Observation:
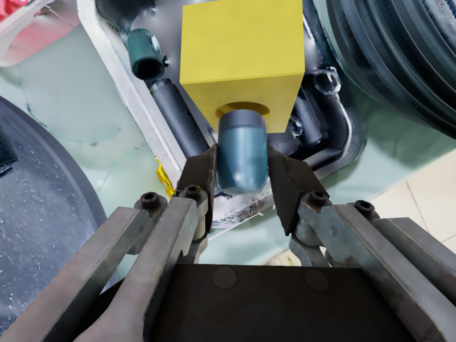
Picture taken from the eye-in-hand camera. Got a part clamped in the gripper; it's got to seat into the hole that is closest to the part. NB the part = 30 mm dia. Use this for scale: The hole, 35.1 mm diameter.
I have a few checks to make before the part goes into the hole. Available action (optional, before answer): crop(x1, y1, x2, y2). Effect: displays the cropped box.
crop(130, 80, 290, 240)
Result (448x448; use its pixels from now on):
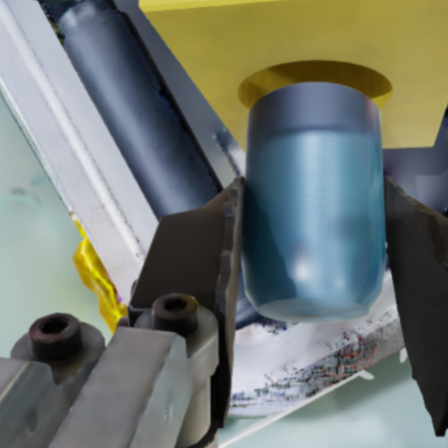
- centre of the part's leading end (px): [313, 120]
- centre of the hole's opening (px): [314, 95]
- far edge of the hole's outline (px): [314, 123]
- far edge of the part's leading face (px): [313, 152]
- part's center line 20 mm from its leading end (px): [313, 201]
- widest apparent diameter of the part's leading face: 133 px
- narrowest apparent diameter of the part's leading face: 72 px
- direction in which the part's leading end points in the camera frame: [0.03, -0.95, 0.32]
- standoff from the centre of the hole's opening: 0.0058 m
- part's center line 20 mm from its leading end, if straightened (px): [313, 206]
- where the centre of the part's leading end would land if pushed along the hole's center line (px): [313, 95]
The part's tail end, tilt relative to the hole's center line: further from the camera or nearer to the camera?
nearer
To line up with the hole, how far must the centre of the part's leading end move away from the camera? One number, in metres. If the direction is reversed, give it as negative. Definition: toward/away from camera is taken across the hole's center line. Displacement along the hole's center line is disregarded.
0.0002
